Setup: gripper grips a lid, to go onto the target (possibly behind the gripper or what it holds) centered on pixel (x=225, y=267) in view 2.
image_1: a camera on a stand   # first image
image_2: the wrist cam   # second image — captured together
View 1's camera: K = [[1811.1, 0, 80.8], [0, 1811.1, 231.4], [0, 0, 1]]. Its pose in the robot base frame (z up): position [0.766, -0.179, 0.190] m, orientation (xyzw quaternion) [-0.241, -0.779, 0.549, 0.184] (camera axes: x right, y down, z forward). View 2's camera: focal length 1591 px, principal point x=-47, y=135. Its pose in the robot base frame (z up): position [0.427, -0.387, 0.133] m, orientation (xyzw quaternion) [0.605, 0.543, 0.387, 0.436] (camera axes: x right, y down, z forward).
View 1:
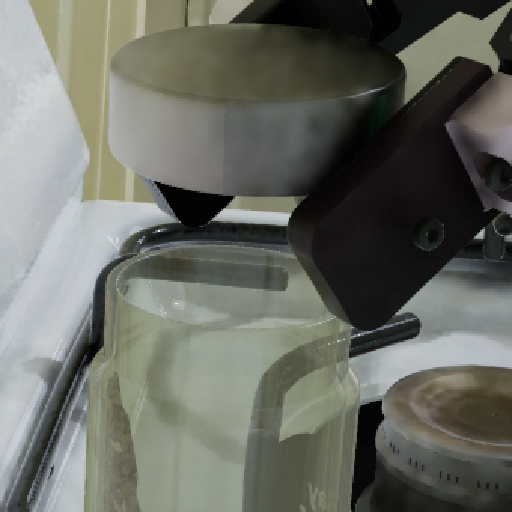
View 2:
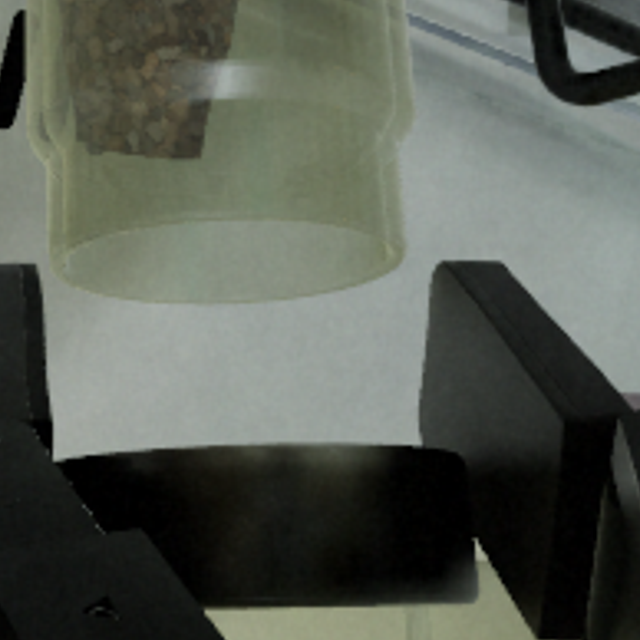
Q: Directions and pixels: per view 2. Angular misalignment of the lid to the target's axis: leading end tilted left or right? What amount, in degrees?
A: 1.0 degrees left

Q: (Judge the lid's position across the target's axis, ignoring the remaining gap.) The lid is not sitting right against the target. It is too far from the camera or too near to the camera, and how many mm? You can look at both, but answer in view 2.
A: Too near to the camera, by 3 mm.

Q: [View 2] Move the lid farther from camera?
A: Yes

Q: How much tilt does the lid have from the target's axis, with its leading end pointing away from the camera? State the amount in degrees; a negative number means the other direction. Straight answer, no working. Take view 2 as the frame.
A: -2.1

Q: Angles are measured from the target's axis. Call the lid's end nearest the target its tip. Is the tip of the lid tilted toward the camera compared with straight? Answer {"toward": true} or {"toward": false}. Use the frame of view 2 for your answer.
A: {"toward": true}

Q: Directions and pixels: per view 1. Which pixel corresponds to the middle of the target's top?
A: x=229, y=284

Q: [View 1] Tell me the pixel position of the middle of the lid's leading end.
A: x=253, y=149

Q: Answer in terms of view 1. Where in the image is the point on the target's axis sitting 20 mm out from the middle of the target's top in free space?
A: x=236, y=160

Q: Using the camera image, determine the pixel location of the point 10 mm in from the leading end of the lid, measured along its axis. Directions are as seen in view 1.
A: x=256, y=85

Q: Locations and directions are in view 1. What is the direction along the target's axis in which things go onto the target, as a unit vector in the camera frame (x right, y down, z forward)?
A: [-0.02, 0.94, 0.33]

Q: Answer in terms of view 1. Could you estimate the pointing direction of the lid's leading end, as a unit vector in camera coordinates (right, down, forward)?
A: [0.00, 0.93, 0.36]

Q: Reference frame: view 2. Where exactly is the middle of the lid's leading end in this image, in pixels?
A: x=240, y=464

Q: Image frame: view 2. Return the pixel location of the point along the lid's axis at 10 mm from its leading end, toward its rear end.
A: x=247, y=566

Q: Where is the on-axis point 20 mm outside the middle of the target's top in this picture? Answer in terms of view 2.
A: x=234, y=455

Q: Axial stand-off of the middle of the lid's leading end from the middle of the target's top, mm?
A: 21 mm

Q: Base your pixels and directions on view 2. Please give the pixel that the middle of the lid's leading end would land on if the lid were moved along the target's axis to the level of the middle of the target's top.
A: x=230, y=259

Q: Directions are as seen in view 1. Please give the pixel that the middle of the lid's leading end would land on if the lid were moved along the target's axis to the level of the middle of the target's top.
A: x=246, y=281
